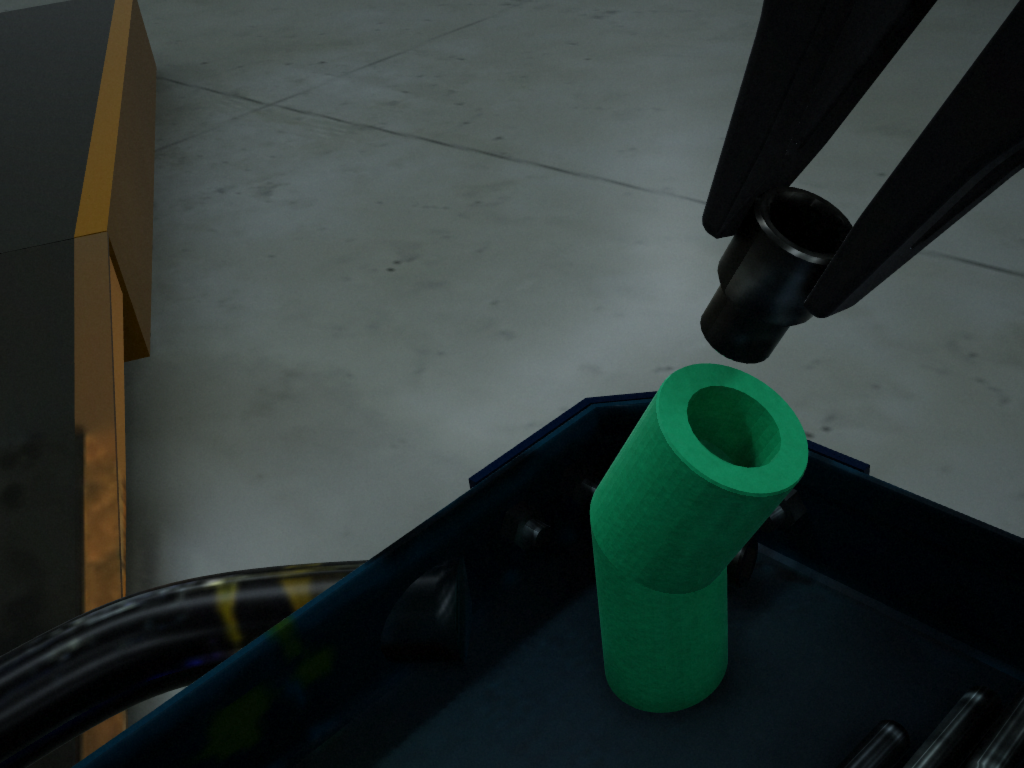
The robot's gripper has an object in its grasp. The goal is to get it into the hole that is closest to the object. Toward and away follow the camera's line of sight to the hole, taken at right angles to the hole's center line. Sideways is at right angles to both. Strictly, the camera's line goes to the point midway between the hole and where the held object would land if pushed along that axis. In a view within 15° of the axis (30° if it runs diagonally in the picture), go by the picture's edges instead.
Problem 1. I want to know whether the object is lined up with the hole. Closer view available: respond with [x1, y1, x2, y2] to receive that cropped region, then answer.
[530, 210, 910, 590]
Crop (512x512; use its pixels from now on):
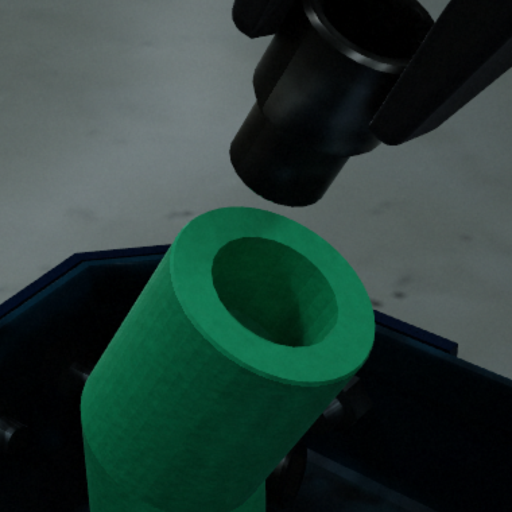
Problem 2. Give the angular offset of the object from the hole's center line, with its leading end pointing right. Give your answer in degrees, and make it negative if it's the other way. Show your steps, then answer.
Leading end at [276, 170]
20 mm back along its center line: [353, 49]
If it were straight, that would be at [356, 50]
The difference has a component of 2.7 px left
At about 9.17 px/mm, that's 2.7 / 9.17 = 0.3 mm
Its rear end leans asin(0.3 / 20) = 1° that way, so its leading end points right
Final answer: +1
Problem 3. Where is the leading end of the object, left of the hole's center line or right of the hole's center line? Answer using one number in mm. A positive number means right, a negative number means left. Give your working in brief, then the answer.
Leading end at [276, 170], hole at [275, 290]
Gap along the axis ≈ 19.6 mm
Pushed straight in, it lands at [209, 270]
Its miss has a component of 65.6 px left
Scale that way ≈ 7.82 px/mm
Offset = 65.6 / 7.82 = 8.4 mm
Final answer: -8.4
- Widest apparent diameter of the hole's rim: 141 px
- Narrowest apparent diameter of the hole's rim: 93 px
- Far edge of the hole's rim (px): [300, 252]
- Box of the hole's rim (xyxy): [211, 236, 338, 347]
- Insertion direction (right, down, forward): [-0.30, 0.63, 0.72]
